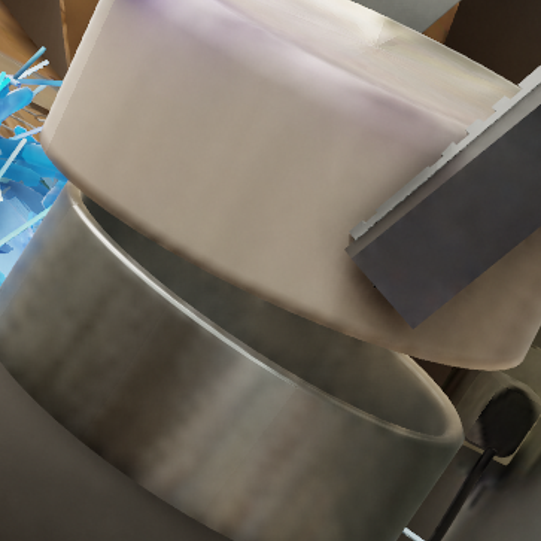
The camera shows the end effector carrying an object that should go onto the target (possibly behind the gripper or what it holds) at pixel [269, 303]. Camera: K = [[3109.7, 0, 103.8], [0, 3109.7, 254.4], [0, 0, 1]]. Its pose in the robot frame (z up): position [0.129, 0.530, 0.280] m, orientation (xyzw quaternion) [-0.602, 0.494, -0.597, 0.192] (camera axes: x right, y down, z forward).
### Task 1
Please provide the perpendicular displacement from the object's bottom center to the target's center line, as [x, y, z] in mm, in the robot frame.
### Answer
[-11.0, 1.7, 0.0]
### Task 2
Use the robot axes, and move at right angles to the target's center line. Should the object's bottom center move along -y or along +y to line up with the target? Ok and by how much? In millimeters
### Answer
2 mm +y
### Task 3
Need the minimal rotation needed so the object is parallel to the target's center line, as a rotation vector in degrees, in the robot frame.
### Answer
[8, -1, 0]
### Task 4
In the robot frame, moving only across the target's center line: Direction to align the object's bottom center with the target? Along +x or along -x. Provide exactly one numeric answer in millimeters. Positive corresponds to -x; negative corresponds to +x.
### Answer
11
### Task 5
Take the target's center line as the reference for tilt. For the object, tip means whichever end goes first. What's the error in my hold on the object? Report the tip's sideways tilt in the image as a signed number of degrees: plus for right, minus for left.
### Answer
8°
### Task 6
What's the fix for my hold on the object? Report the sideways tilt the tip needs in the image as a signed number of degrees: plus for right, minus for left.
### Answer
-8°
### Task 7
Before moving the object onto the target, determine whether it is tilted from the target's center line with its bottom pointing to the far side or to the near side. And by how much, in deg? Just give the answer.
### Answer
2° to the far side
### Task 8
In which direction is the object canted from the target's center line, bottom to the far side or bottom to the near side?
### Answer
Far side
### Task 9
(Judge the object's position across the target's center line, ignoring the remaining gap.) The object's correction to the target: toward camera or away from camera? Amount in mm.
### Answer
Toward camera, 11 mm.
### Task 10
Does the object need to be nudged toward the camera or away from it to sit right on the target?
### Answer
Toward it
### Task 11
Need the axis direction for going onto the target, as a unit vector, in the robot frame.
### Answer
[0.00, 0.00, -1.00]
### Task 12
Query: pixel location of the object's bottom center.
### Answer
(282, 240)
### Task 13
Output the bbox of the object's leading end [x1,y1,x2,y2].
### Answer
[39, 120, 523, 369]
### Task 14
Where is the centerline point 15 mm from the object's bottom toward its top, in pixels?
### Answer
(332, 136)
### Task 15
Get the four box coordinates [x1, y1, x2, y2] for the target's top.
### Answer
[68, 170, 468, 440]
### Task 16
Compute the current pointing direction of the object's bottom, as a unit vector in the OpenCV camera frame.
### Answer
[-0.40, 0.88, 0.24]
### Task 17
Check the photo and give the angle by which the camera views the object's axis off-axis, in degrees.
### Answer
78
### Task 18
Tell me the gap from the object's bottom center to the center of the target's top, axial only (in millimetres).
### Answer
6
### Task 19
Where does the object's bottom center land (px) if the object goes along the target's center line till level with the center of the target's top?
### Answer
(259, 276)
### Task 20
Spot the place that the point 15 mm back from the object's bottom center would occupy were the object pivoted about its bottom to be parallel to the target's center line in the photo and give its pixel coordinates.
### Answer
(346, 143)
